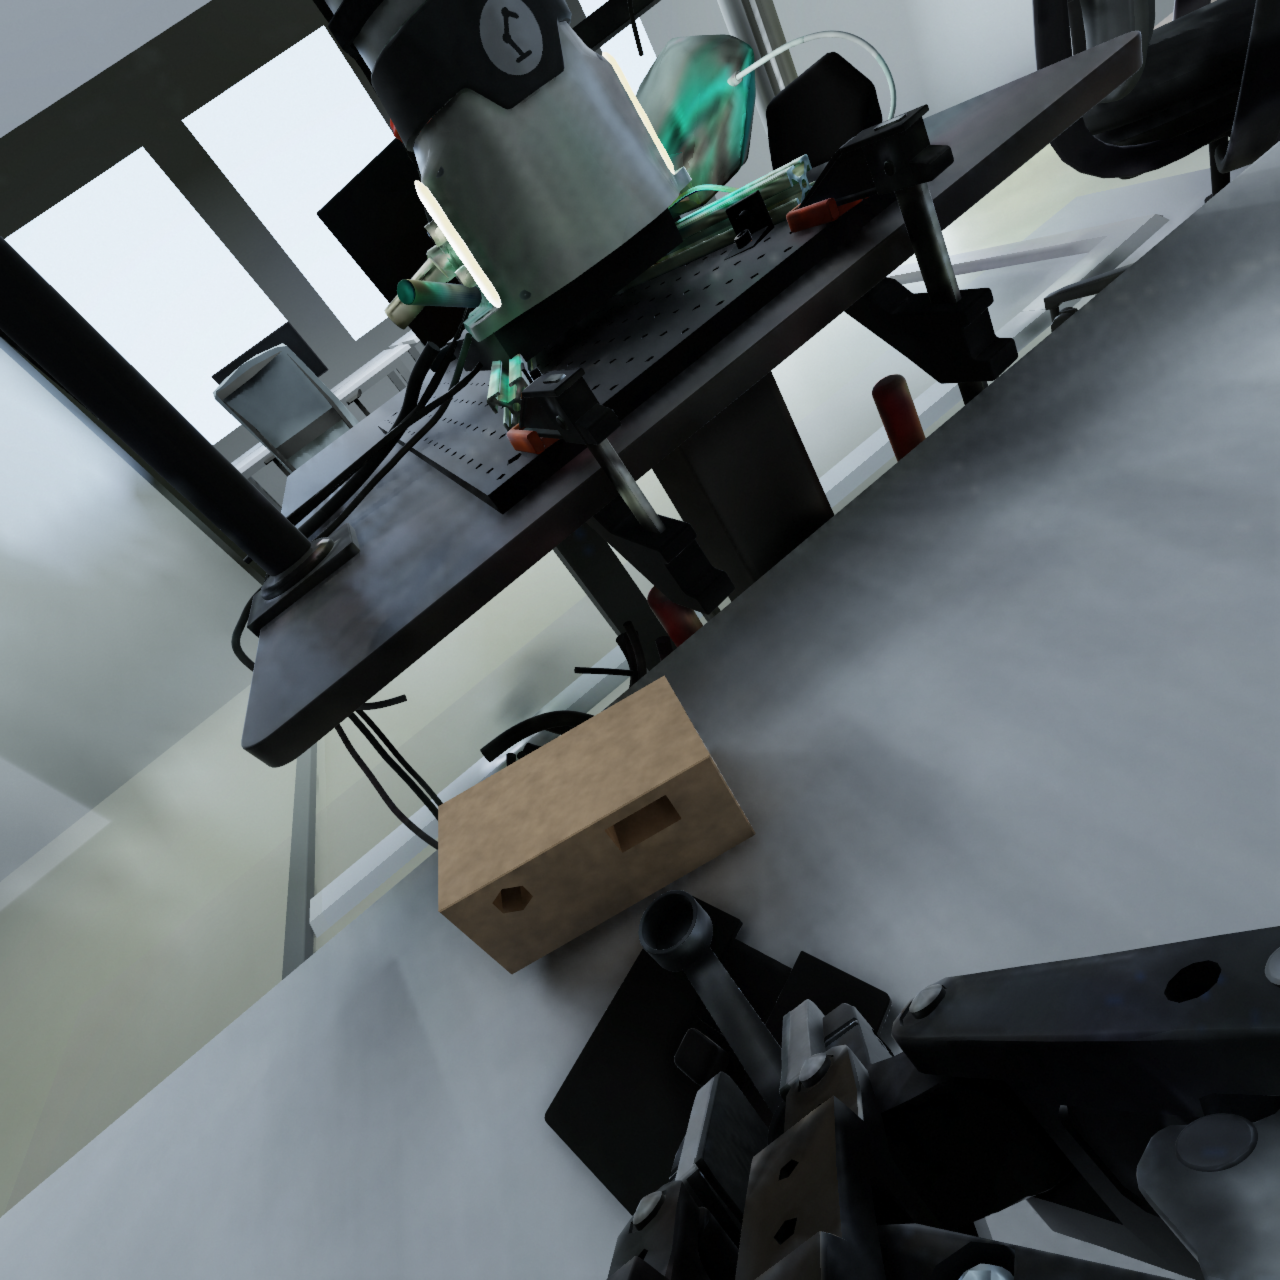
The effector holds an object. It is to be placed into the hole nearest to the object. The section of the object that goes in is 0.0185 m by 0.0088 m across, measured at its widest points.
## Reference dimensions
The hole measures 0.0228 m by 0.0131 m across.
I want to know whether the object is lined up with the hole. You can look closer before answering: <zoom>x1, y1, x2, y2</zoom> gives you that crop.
<zoom>400, 650, 950, 1200</zoom>
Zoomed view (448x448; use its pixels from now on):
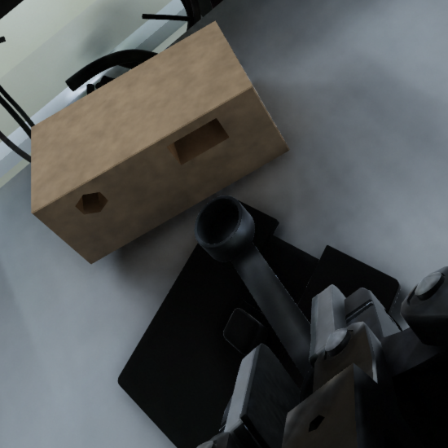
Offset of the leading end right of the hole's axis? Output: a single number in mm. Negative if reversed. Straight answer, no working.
-3.7
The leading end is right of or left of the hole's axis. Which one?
Left
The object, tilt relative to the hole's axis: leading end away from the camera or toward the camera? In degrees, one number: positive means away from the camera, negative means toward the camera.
10
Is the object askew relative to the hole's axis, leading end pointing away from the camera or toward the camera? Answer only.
Away
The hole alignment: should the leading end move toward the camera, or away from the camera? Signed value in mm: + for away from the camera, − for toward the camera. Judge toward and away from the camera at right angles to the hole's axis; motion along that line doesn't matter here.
-0.5
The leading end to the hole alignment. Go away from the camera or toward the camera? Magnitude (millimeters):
Toward, 0.5 mm
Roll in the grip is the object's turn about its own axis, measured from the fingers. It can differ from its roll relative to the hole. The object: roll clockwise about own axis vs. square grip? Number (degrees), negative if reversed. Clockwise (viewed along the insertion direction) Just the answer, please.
5
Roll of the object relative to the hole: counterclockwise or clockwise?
Counterclockwise
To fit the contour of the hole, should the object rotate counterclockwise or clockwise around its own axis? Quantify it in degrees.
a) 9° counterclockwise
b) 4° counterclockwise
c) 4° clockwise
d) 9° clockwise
c
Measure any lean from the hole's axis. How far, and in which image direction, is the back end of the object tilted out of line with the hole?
11° to the right
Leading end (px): (212, 210)
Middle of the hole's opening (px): (198, 142)
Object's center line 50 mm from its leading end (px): (289, 323)
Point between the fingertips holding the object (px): (320, 361)
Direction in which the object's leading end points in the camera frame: [-0.38, -0.24, 0.89]
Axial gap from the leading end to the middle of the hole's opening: 31.6 mm
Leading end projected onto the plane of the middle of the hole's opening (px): (189, 146)
